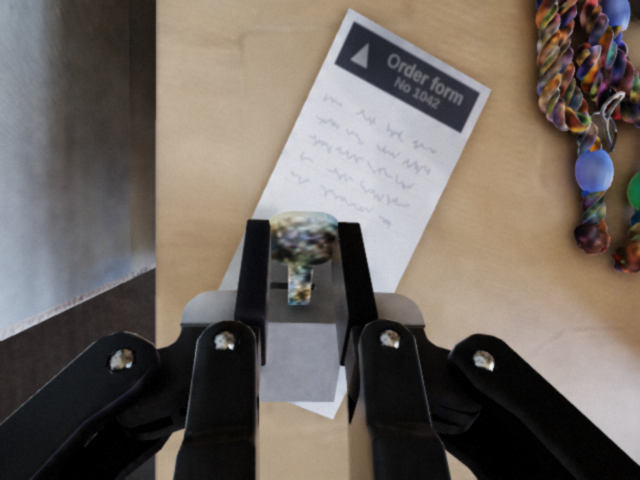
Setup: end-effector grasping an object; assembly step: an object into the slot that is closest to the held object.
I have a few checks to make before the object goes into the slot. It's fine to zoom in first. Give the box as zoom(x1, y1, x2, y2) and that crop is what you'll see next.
zoom(180, 120, 410, 350)
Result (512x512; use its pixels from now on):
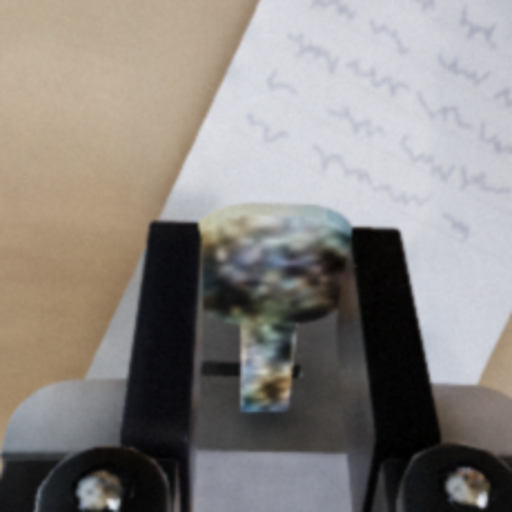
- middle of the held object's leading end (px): (264, 404)
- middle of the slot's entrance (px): (245, 369)
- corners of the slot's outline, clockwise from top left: (190, 360), (300, 364), (301, 378), (188, 374)
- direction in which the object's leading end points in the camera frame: [-0.08, 0.60, 0.80]
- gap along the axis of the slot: 0.0012 m
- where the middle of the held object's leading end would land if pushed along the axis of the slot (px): (263, 409)
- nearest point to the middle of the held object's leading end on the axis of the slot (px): (246, 364)

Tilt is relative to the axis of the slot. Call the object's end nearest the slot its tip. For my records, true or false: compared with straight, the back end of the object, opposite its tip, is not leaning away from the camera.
True

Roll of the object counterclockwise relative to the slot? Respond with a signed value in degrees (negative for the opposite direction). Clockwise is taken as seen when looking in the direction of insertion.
2

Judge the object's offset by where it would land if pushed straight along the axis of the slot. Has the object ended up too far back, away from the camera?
No

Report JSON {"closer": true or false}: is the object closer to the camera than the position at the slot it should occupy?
{"closer": true}
